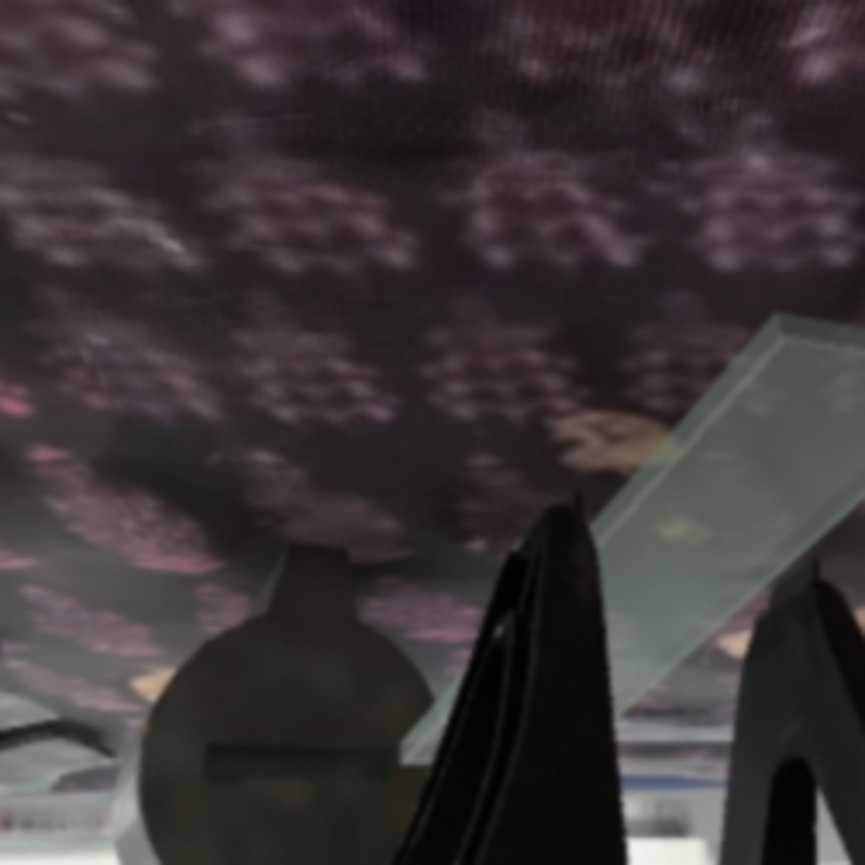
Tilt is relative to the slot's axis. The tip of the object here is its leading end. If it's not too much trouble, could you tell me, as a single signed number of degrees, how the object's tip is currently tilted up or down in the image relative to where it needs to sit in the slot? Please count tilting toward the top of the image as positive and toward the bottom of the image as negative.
-10.6°
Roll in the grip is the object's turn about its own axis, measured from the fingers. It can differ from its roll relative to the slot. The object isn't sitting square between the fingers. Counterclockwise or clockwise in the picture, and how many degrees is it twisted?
Counterclockwise, 11.5°
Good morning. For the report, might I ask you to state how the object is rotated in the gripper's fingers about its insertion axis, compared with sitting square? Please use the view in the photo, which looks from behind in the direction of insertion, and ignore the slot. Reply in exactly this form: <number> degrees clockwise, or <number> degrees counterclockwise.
11.5 degrees counterclockwise
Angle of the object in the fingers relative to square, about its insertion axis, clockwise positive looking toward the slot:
-11.5°
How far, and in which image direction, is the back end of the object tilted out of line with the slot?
1.9° to the right
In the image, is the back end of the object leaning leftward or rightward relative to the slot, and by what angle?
Rightward, 1.9°
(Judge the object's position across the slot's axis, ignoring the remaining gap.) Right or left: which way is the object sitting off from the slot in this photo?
right
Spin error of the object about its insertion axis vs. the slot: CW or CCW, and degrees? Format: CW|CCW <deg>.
CCW 3.3
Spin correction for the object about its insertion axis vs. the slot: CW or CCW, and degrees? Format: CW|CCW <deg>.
CW 3.3
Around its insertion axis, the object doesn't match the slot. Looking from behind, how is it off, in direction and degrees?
Counter-clockwise by 3.3°
